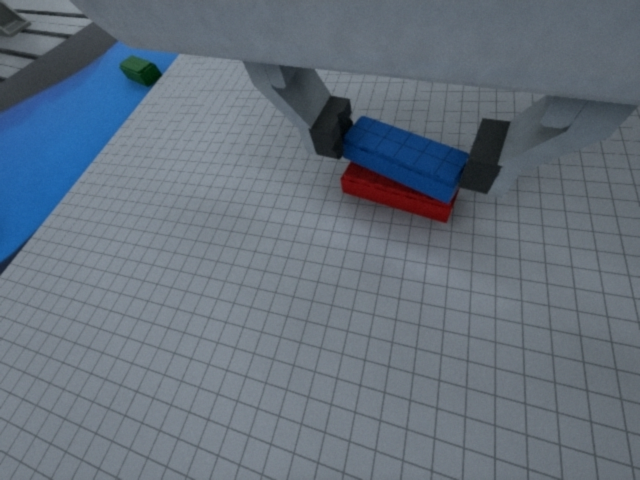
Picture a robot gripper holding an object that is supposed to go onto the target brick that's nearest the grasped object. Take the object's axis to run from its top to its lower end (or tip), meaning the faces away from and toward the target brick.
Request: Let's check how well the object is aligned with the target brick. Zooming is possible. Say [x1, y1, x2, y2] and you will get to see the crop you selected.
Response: [320, 30, 540, 250]
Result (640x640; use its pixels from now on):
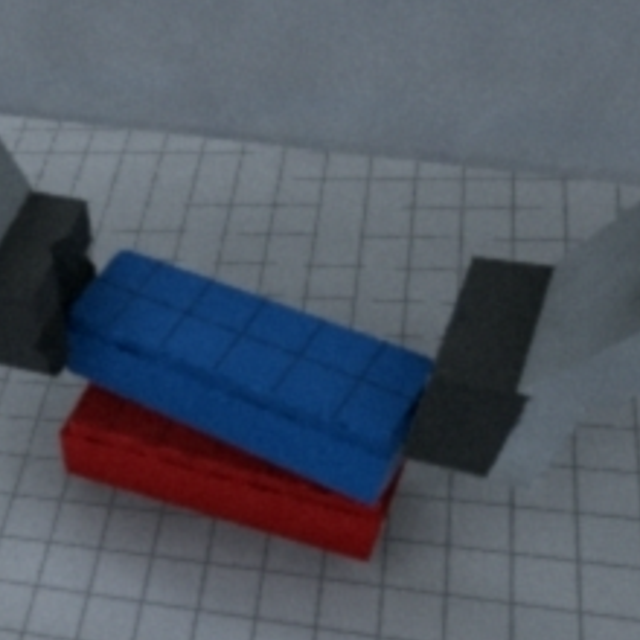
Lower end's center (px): [236, 392]
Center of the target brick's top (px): [228, 425]
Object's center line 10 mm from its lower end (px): [240, 342]
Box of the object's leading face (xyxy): [66, 298, 431, 506]
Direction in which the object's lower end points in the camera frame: [0.21, 0.41, 0.89]
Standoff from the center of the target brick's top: 0.39 cm
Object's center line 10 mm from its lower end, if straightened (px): [241, 338]
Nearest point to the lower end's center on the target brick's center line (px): [230, 407]
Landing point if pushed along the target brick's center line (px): [235, 411]
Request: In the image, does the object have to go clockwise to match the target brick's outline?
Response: No.
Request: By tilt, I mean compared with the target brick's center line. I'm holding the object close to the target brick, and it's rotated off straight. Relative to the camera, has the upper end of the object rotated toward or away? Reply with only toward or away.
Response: toward
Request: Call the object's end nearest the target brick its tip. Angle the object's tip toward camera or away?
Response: toward
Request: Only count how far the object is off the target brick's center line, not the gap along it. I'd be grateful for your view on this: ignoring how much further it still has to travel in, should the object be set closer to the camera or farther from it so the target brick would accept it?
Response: closer
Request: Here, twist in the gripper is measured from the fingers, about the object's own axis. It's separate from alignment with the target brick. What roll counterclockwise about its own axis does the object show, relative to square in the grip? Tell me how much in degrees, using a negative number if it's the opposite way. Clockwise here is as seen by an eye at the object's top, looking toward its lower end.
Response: -12
